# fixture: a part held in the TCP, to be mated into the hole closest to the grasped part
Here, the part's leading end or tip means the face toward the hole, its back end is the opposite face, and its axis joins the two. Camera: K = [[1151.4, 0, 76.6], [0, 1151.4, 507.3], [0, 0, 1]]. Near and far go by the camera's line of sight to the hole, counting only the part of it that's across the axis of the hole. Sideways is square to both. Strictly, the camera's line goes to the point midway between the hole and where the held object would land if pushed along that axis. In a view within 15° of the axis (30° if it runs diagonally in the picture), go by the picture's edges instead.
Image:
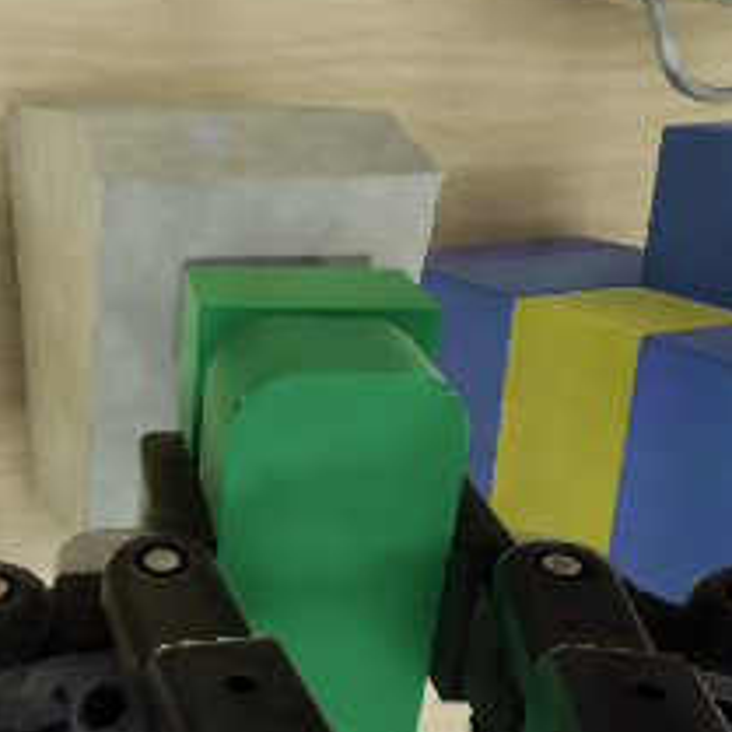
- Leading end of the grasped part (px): (276, 469)
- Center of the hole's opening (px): (253, 417)
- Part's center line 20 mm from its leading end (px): (299, 531)
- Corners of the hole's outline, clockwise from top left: (179, 257), (372, 253), (313, 546), (153, 554)
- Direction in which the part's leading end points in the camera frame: [-0.01, -0.45, 0.89]
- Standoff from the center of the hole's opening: 34.5 mm
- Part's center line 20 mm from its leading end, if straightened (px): (310, 555)
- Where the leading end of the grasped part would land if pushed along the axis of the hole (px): (229, 353)
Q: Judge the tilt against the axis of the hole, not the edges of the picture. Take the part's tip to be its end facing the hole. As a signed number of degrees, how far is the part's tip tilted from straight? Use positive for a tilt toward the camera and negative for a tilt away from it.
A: -13°
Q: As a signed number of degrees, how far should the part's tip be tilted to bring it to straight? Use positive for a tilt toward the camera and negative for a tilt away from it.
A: +13°
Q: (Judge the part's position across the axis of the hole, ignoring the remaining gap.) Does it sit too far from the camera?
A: No.
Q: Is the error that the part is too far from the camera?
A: No
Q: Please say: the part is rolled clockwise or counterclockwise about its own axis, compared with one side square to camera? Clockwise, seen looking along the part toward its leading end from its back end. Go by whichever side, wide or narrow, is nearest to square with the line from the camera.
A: Clockwise
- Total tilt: 13°
